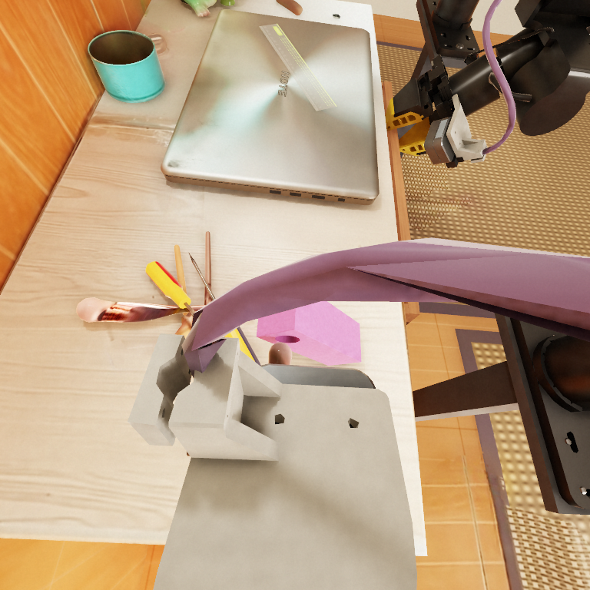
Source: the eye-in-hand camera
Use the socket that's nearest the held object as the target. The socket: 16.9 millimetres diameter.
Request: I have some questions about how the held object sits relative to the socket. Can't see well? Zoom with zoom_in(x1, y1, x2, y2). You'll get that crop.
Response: zoom_in(240, 300, 340, 400)
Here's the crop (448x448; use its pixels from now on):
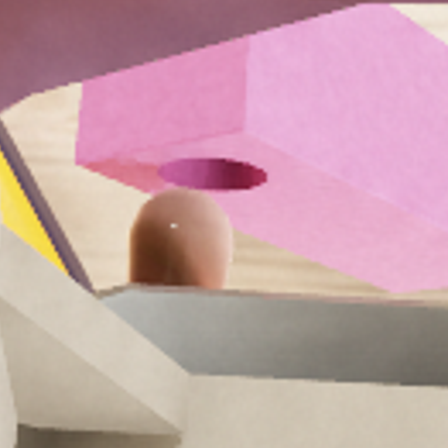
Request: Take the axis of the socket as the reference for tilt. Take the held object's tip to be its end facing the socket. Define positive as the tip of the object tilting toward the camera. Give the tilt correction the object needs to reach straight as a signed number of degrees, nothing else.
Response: 7
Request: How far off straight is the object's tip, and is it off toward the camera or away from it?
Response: 7°, away from the camera
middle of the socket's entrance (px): (212, 175)
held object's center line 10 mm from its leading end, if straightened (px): (179, 257)
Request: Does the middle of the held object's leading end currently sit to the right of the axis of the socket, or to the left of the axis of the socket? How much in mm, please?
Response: 4.2 mm left
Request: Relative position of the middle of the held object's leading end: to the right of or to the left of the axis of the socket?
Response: left
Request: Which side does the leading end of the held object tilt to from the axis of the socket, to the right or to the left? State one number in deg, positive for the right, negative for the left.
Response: -1
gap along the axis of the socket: 2.8 mm
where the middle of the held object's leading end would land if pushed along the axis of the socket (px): (185, 173)
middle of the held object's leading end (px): (183, 191)
